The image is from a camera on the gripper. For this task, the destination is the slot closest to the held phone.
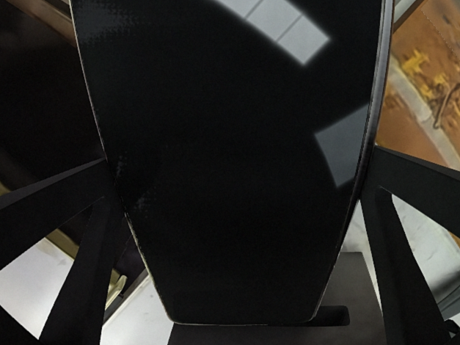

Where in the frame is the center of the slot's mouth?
x=279, y=315
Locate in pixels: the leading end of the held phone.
x=242, y=316
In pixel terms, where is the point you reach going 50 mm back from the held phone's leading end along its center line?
x=240, y=259
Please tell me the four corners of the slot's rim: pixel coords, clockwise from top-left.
x=209, y=301, x=347, y=305, x=351, y=325, x=204, y=322
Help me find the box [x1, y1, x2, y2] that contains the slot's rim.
[204, 301, 351, 325]
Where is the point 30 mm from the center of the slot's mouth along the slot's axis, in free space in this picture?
x=283, y=277
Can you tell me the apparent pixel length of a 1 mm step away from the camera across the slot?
1.5
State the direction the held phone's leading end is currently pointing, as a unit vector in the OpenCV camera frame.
[0.04, 0.78, 0.63]
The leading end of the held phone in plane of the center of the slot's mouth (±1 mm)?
Yes
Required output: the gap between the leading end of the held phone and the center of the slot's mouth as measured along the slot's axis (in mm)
1 mm
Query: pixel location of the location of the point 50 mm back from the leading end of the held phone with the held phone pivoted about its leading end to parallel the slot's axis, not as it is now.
x=241, y=244
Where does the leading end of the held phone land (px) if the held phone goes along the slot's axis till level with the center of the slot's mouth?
x=242, y=317
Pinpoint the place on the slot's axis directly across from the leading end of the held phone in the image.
x=279, y=314
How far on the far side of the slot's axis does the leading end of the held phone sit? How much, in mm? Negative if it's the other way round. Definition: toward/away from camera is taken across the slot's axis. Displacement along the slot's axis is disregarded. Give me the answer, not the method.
-2
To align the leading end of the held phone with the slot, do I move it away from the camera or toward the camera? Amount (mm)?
Away, 2 mm
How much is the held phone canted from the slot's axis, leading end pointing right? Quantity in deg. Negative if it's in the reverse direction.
-1
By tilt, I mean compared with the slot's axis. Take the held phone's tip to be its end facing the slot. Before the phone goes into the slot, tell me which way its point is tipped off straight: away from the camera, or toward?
Away
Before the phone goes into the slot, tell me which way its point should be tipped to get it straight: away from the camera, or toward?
Toward
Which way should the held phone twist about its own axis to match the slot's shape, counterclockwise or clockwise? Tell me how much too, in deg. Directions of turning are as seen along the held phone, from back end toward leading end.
Clockwise, 5°
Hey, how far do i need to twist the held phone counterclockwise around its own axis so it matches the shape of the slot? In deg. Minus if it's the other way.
-5
